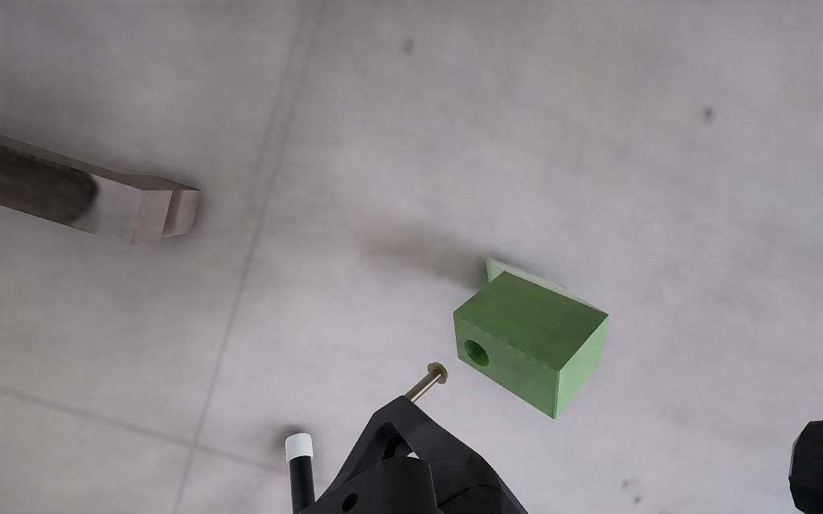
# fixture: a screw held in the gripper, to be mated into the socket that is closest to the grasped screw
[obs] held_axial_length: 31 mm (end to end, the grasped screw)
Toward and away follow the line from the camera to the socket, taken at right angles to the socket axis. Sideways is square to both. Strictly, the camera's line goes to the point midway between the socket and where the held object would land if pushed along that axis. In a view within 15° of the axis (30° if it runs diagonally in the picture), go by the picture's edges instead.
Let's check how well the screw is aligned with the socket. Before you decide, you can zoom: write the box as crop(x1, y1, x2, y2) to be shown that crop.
crop(370, 300, 500, 430)
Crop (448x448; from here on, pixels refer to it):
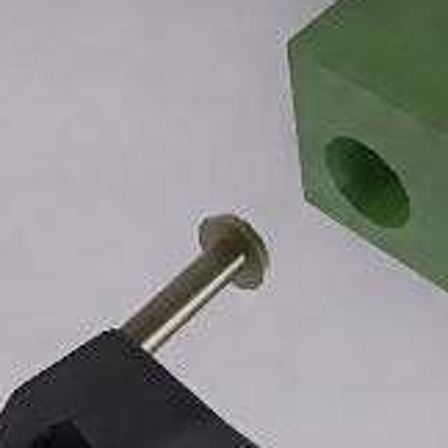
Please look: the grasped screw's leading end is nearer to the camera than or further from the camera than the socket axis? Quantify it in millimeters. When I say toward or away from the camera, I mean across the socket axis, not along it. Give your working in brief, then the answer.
Leading end at (245, 239), socket at (366, 182)
Gap along the axis ≈ 12.8 mm
Pushed straight in, it lands at (314, 177)
Its miss has a component of 35.6 px further from the camera
Scale that way ≈ 3.95 px/mm
Offset = 35.6 / 3.95 = 9.0 mm
Final answer: further, 9.0 mm
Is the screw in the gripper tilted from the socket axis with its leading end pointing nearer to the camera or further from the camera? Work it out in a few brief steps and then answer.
If it were straight, the screw would be seen about 65° from end-on
It's seen about 57° from end-on
Its tail end leans 65 - 57 = 8° nearer to the camera, so its leading end points further from the camera
Final answer: further
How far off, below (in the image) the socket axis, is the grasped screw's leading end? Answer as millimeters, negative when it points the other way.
-4.7
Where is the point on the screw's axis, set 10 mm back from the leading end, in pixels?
(192, 289)
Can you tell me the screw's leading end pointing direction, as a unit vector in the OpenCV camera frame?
[0.67, -0.41, 0.62]
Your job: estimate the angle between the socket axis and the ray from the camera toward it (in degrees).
60°
